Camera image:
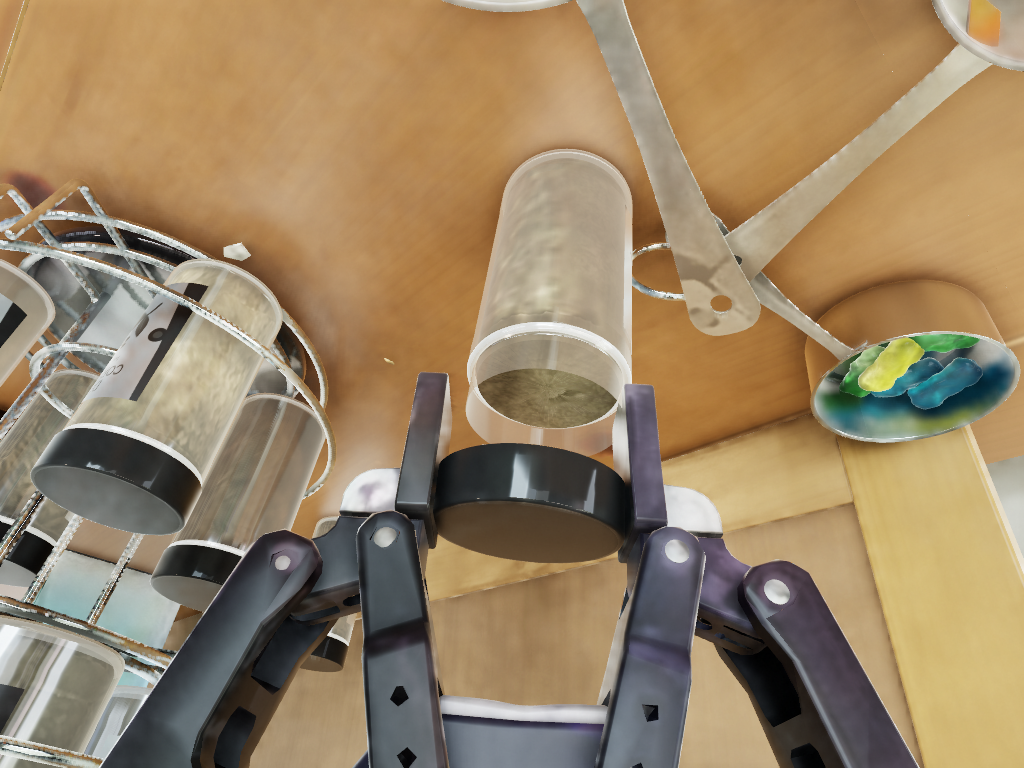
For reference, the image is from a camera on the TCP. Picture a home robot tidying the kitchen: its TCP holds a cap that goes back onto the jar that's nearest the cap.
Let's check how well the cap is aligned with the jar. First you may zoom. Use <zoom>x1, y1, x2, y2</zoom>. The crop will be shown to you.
<zoom>390, 310, 690, 610</zoom>
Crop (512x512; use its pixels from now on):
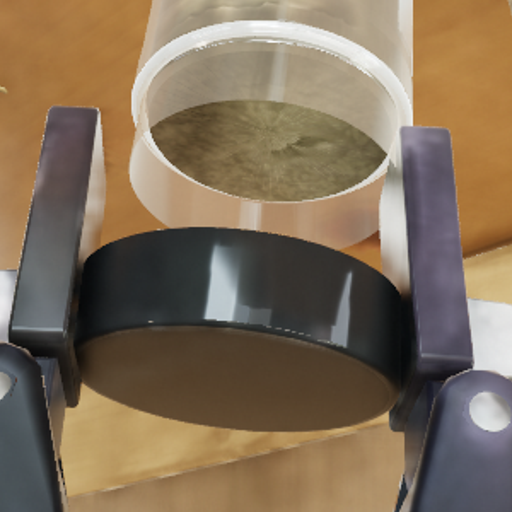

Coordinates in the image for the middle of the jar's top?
(268, 132)

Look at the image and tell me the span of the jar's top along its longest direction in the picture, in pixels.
245 px

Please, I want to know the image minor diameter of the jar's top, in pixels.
149 px

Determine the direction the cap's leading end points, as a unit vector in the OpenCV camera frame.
[0.11, -0.85, 0.51]

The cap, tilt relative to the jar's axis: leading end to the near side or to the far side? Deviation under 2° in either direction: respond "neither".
Near side

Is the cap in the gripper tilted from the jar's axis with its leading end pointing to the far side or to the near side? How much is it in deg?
Near side, 7.0°

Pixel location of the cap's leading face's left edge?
(80, 279)

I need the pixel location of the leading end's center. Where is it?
(240, 297)

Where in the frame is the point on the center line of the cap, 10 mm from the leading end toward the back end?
(232, 367)

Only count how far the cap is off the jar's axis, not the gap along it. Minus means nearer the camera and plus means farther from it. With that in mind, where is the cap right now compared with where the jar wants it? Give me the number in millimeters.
+2.0 mm

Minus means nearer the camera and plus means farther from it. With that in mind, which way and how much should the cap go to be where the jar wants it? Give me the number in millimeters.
-2.0 mm

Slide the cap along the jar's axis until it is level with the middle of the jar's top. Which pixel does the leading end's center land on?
(257, 139)
